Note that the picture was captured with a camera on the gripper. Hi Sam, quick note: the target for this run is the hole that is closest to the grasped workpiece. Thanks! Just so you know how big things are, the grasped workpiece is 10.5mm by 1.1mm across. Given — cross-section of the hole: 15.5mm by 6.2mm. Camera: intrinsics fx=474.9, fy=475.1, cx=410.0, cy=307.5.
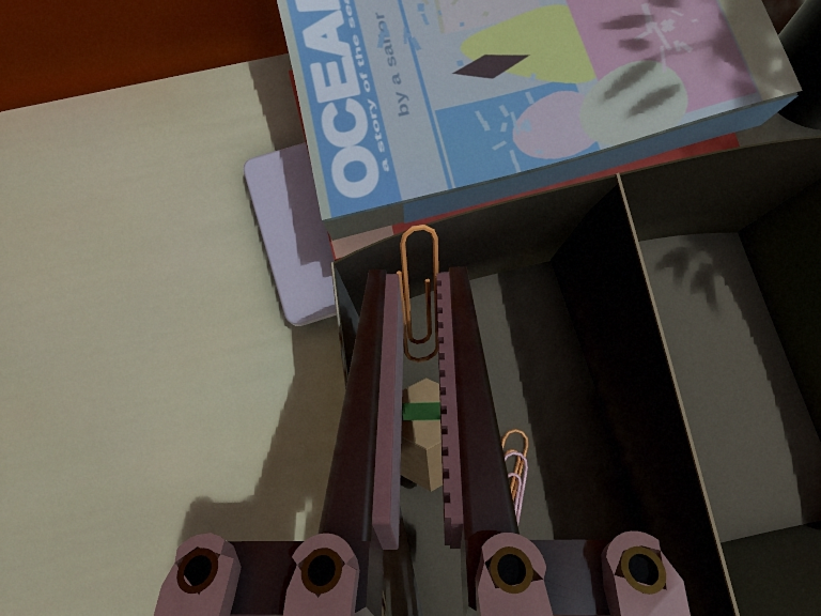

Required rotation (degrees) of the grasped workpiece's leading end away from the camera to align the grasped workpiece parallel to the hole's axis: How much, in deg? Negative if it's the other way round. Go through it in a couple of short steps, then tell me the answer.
Leading end at x=422, y=360
30 mm back along its center line: x=418, y=283
If it were straight, that would be at x=415, y=285
The difference has a component of 1.6 px away from the camera
At about 2.72 px/mm, that's 1.6 / 2.72 = 0.6 mm
Its rear end leans asin(0.6 / 30) = 1° that way, so its leading end points toward the camera
=> 1
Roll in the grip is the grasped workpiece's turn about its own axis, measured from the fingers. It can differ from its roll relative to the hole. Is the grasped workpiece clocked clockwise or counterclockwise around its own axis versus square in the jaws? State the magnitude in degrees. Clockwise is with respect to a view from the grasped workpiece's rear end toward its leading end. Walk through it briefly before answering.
Across its leading end, its midline runs from x=410, y=362 to x=434, y=358
Square in the fingers, that would run from x=410, y=360 to x=435, y=360
So it's rolled about 12° counterclockwise
=> counterclockwise, 12 deg
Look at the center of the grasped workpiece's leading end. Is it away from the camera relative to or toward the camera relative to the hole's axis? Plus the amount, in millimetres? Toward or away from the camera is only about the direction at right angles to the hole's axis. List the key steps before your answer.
Leading end at x=422, y=360, hole at x=426, y=411
Gap along the axis ≈ 22.0 mm
Pushed straight in, it lands at x=426, y=402
Its miss has a component of 8.5 px away from the camera
Scale that way ≈ 2.65 px/mm
Offset = 8.5 / 2.65 = 3.2 mm
=> away, 3.2 mm
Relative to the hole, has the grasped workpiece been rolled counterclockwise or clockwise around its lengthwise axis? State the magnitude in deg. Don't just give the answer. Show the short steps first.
Across its leading end, its midline runs from x=410, y=362 to x=434, y=358
Matched to the hole, that would run from x=410, y=360 to x=435, y=360
So it's rolled about 12° counterclockwise
=> counterclockwise, 12 deg
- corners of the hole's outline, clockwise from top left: x=402, y=403, x=450, y=402, x=450, y=419, x=401, y=420
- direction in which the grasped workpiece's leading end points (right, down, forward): [0.05, 0.72, 0.70]
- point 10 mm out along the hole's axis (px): x=424, y=393
